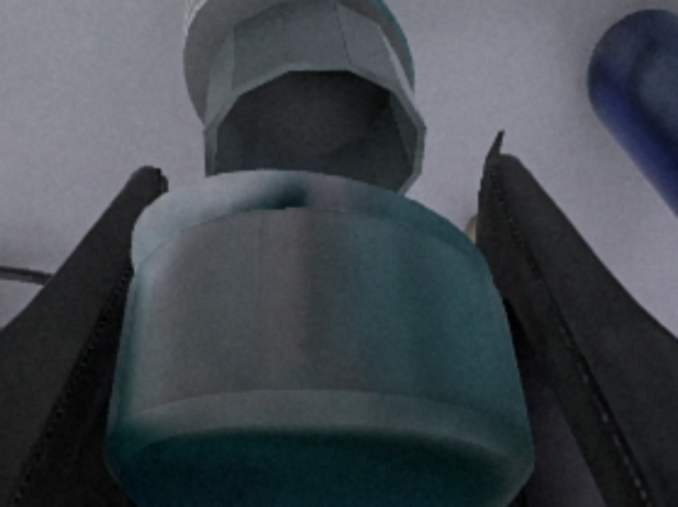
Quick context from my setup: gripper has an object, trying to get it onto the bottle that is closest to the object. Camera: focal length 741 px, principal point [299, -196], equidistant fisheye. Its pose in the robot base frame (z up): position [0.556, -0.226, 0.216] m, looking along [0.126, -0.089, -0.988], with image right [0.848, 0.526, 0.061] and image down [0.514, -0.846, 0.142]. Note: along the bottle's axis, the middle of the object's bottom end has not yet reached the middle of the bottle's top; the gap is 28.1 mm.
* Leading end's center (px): [313, 299]
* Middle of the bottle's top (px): [315, 156]
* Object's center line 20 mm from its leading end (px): [302, 470]
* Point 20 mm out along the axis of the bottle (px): [330, 252]
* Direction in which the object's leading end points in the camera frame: [0.06, -0.33, 0.94]
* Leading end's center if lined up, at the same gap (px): [337, 302]
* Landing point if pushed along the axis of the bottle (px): [297, 153]
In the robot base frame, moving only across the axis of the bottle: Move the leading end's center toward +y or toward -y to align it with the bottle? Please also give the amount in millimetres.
+y, 0.8 mm
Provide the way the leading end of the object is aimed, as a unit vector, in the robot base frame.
[0.00, 0.23, -0.97]
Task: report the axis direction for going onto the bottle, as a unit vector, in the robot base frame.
[0.00, 0.00, -1.00]
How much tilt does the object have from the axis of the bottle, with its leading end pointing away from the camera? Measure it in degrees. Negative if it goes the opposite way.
-11
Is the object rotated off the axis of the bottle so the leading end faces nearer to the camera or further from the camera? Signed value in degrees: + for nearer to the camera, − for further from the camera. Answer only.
+11
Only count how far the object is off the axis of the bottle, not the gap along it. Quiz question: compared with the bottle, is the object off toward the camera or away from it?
Toward it
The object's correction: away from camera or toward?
Away from the camera.
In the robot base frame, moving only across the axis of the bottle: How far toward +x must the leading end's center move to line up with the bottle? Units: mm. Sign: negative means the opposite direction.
+2.5
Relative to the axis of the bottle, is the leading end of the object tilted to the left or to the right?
Right
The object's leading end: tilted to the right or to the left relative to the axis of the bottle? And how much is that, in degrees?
Right, 8°
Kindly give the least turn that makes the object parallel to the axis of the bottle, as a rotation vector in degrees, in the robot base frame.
[-13, 0, 0]
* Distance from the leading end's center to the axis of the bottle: 2.6 mm
